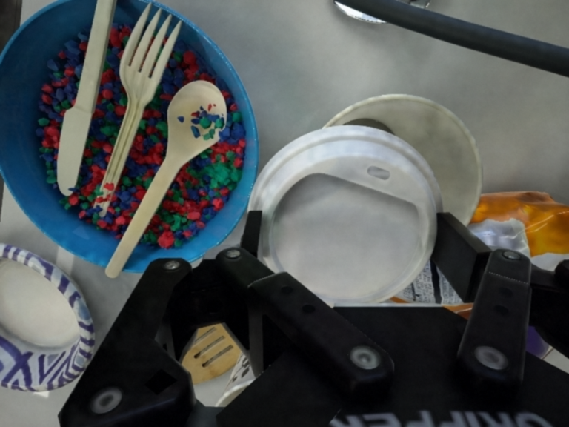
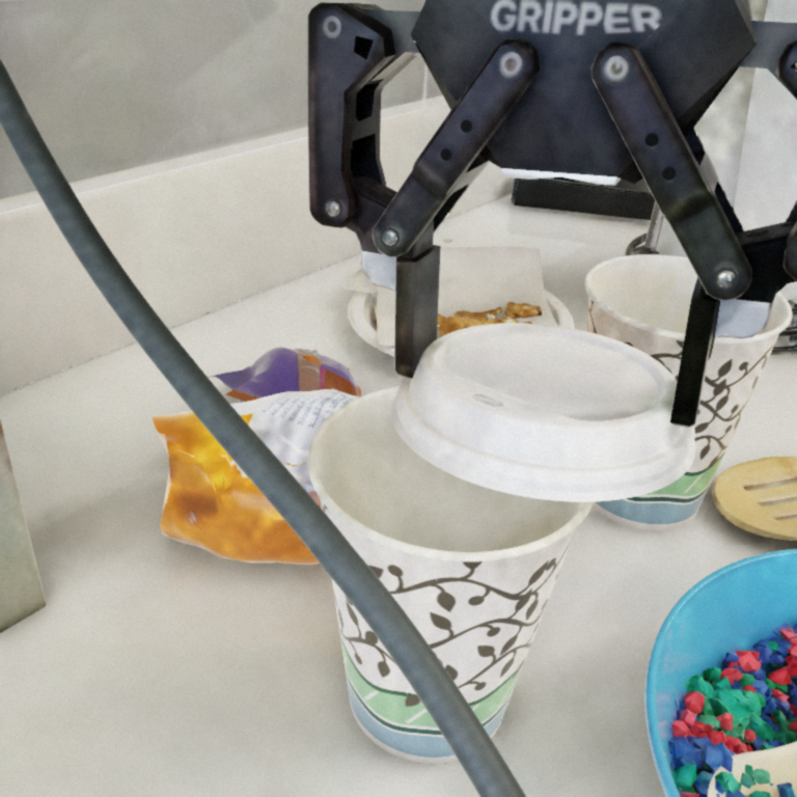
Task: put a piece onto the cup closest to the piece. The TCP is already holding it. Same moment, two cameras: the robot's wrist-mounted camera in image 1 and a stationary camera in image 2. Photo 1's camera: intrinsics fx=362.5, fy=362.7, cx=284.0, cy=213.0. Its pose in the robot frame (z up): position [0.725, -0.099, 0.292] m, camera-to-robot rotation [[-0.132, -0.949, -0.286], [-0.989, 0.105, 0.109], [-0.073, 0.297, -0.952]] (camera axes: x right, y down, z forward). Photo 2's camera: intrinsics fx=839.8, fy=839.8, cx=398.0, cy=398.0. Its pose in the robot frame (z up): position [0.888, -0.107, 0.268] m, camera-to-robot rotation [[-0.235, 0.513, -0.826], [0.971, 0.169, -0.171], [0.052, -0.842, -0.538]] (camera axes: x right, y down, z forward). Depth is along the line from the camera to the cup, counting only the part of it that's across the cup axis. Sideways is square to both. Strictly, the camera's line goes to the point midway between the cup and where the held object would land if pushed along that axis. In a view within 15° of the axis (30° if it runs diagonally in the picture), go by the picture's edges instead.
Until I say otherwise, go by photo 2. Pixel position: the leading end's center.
(540, 419)
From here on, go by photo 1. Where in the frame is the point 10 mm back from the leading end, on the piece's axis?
(345, 231)
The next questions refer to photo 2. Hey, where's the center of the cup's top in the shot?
(452, 456)
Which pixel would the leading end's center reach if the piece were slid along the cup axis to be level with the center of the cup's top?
(535, 450)
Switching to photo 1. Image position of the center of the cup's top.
(389, 188)
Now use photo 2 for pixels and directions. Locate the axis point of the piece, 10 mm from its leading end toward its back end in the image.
(544, 390)
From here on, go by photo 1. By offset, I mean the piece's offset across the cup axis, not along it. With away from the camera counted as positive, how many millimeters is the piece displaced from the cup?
1 mm
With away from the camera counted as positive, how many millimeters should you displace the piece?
-1 mm
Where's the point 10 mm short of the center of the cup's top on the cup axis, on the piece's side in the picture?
(393, 193)
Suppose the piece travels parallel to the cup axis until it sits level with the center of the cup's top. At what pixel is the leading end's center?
(341, 215)
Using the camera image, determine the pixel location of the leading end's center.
(343, 222)
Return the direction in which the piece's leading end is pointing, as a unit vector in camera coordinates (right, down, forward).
[0.04, -0.40, 0.92]
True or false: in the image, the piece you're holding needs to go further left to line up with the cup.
False
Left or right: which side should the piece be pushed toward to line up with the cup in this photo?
right
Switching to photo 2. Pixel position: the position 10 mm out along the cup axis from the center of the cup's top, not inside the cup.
(455, 430)
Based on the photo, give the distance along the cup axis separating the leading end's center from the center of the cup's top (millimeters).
12
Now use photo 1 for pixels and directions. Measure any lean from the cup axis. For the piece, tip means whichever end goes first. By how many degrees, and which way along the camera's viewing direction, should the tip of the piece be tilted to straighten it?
6.3° away from the camera
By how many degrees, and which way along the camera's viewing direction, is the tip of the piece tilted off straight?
6.3° toward the camera
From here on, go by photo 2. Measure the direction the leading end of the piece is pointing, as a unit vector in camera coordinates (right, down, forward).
[-0.06, 0.90, 0.44]
